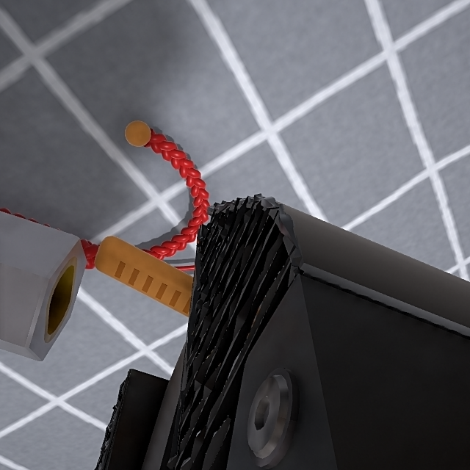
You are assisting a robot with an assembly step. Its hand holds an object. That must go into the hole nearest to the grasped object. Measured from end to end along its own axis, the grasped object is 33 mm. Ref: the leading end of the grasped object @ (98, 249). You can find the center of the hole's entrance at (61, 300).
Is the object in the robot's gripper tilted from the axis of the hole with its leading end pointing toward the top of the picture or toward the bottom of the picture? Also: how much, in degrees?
9° up

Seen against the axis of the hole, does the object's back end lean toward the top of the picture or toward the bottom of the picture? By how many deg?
9° down

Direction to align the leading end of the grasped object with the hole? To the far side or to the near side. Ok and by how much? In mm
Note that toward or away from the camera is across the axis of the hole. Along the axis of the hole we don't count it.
3.2 mm to the near side

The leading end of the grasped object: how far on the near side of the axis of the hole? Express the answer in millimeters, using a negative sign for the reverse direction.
-3.2

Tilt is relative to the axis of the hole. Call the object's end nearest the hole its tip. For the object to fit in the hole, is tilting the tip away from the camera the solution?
Yes

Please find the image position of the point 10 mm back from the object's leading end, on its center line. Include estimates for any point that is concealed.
(150, 276)

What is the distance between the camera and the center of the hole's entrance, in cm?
9.2 cm

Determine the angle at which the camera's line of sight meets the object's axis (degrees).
80

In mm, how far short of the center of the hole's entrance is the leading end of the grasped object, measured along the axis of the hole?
2.2 mm

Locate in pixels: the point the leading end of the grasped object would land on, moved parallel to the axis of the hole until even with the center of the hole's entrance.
(86, 245)

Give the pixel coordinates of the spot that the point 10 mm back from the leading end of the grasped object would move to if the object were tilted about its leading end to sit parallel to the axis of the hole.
(154, 267)
